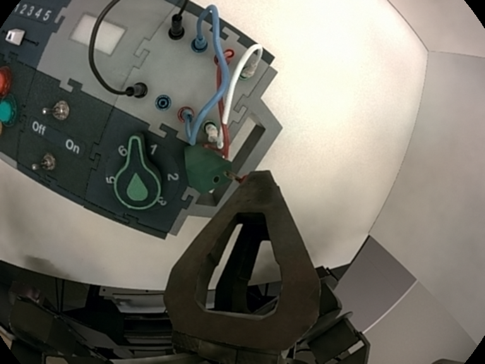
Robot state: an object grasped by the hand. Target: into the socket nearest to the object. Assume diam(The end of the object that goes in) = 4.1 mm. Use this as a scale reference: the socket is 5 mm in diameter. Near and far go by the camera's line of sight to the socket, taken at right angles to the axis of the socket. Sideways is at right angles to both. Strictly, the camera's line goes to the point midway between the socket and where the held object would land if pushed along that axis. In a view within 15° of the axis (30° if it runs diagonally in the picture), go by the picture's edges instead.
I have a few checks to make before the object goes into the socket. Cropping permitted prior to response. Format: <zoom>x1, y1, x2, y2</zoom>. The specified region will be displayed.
<zoom>180, 130, 280, 230</zoom>
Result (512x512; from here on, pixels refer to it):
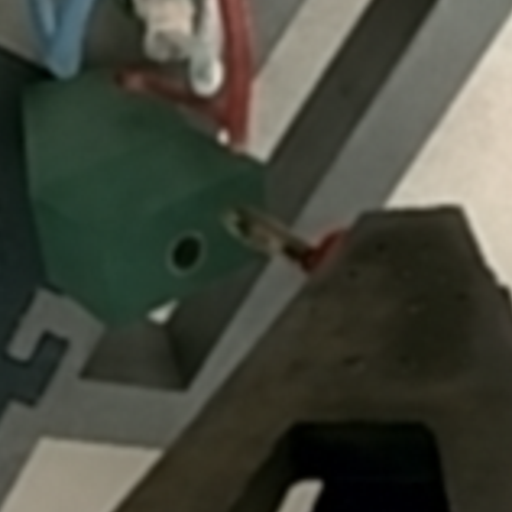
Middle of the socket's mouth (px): (187,253)
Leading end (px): (226,212)
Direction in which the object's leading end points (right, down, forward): [-0.70, -0.41, 0.58]
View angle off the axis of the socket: 44 degrees
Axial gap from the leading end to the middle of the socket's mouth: 2 mm
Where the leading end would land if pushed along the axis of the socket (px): (216,206)
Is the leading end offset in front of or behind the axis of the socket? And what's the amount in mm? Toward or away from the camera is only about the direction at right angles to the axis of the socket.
0 mm
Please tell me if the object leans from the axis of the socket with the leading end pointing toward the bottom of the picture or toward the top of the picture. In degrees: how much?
Up, 1 degree
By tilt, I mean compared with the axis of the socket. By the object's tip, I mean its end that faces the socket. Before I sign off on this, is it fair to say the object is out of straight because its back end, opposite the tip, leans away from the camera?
Yes
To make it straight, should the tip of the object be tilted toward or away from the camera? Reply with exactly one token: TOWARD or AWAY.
AWAY
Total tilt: 4 degrees
